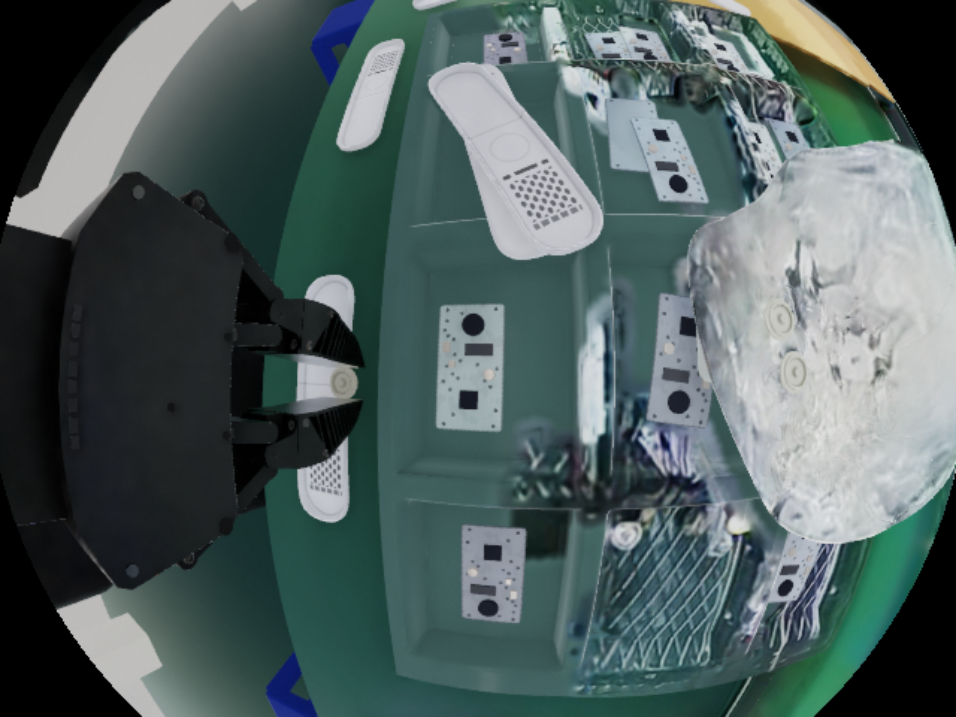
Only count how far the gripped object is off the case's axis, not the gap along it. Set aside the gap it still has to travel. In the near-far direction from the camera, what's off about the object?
It's too near the camera.
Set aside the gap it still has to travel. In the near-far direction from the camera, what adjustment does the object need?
Move it farther from the camera.
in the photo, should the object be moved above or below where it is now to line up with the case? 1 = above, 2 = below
2
